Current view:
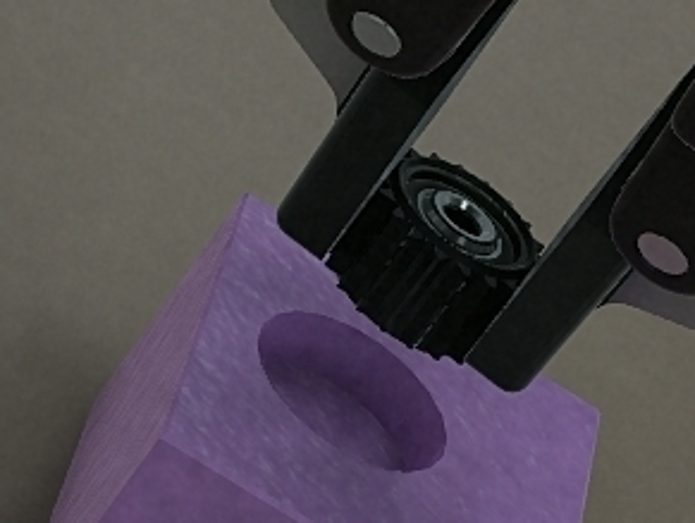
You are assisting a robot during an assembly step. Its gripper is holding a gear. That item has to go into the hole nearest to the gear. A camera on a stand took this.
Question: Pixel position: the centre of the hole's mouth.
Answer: [352, 390]

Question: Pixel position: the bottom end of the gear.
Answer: [403, 297]

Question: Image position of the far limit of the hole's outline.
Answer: [385, 347]

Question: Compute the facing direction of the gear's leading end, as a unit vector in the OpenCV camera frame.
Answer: [-0.54, 0.72, 0.43]

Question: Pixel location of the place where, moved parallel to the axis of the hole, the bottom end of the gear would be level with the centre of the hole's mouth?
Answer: [340, 380]

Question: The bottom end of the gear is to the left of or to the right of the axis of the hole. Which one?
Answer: left

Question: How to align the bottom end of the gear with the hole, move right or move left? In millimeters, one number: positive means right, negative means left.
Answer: +1.6
